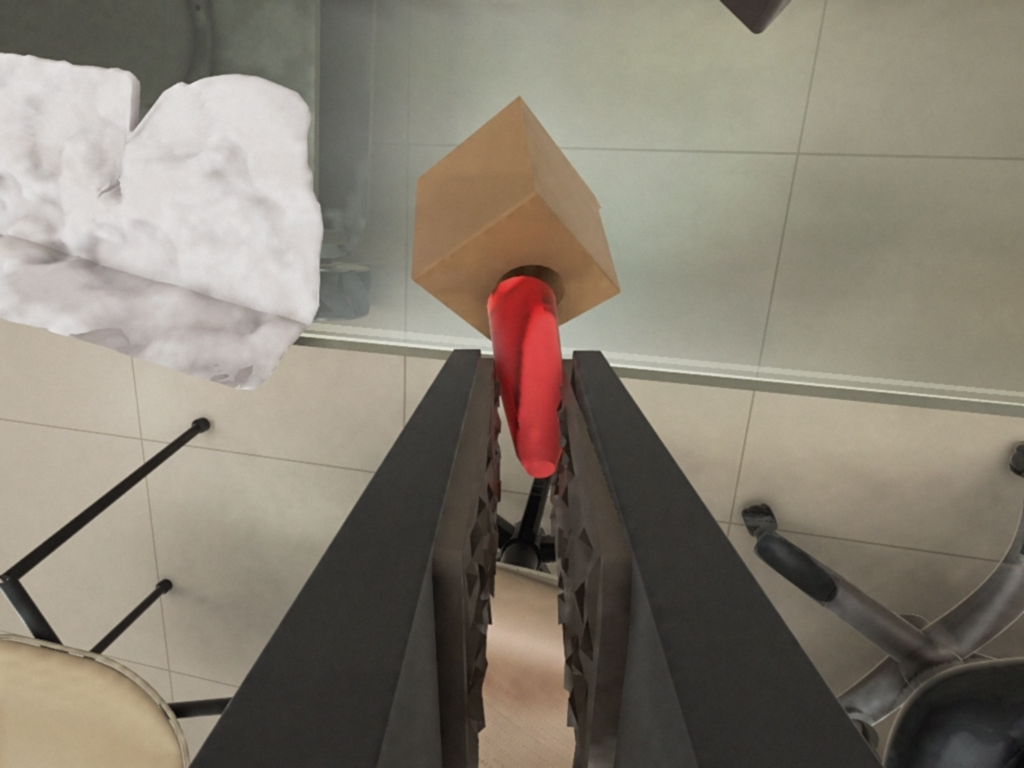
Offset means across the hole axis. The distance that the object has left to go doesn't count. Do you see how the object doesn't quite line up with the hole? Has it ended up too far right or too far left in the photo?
It's ended up too far left.
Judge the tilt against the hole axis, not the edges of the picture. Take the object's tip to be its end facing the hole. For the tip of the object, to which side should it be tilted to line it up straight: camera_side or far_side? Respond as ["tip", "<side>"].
["tip", "camera_side"]
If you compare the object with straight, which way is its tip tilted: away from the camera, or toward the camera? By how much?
Away from the camera, 8 degrees
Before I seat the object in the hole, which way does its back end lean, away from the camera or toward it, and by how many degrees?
Toward the camera, by 8 degrees.
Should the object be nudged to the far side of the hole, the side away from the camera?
Yes
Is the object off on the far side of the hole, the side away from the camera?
No
